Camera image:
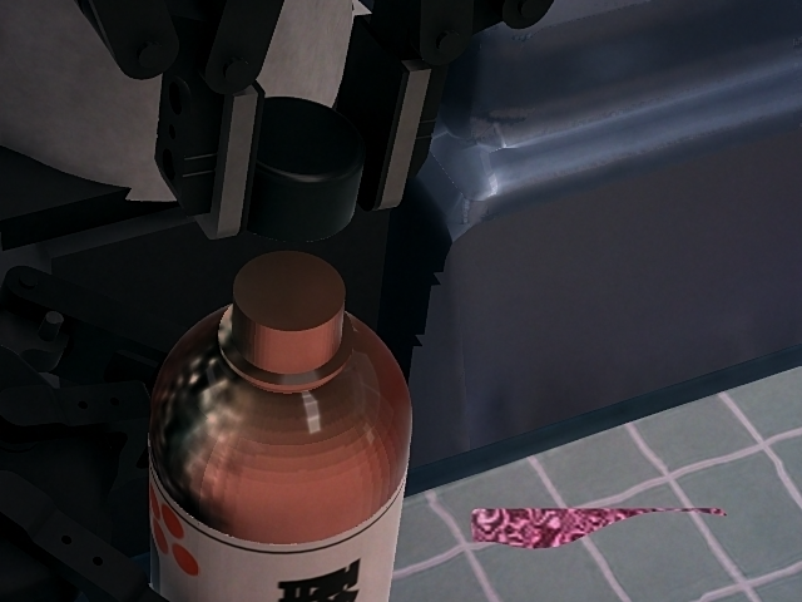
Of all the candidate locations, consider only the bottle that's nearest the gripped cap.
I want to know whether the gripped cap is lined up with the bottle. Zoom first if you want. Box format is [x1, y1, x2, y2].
[160, 60, 480, 380]
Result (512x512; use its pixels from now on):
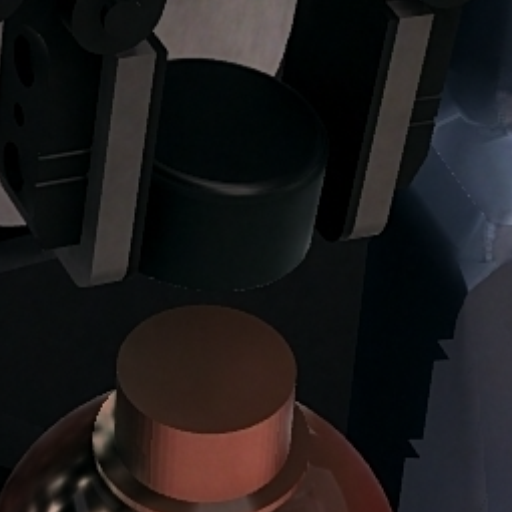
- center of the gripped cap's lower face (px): (198,218)
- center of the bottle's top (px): (206,368)
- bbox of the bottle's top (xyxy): [116, 305, 296, 433]
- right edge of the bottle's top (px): (297,373)
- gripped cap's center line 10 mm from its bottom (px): (209,159)
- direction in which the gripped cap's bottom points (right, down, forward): [-0.20, 0.74, 0.64]
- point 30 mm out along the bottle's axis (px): (216,209)
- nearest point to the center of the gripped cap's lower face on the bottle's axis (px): (214,236)
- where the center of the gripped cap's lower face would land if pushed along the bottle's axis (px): (190,350)
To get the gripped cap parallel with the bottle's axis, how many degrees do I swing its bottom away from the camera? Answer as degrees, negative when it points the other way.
+5
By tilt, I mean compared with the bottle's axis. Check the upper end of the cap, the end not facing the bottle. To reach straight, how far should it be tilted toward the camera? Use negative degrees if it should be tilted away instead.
5°
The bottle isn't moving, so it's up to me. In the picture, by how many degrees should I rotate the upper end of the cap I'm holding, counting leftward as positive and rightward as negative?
6°
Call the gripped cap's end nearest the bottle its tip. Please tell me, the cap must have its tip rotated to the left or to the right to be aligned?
To the right.
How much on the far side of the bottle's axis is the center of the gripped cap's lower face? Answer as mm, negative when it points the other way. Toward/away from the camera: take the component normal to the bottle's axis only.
+3
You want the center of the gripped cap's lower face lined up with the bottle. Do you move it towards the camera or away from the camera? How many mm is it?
3 mm towards
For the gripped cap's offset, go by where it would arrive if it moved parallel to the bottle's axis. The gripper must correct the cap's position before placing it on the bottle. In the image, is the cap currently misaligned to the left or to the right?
To the left
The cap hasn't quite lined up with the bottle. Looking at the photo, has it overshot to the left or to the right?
It has overshot to the left.
